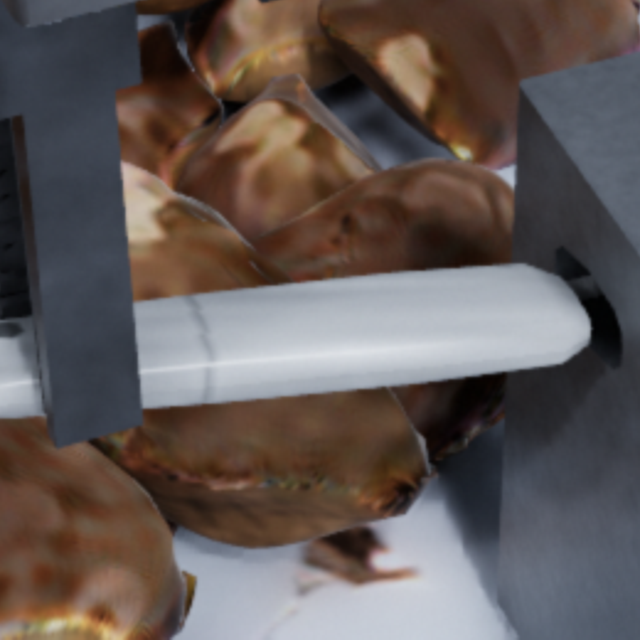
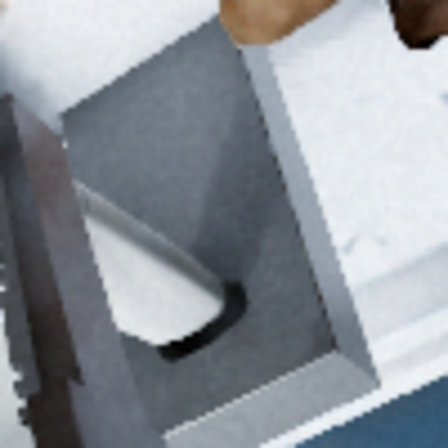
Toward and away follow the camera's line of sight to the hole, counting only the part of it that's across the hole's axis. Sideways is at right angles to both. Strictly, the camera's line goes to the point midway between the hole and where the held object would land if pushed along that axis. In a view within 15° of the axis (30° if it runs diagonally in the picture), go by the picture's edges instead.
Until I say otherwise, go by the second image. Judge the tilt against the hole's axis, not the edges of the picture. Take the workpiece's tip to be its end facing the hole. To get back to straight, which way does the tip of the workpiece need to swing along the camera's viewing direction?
Toward the camera
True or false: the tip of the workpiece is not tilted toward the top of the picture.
False
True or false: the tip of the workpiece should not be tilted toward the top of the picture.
True
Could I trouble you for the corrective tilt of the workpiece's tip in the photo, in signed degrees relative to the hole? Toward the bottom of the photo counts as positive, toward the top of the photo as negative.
+2°
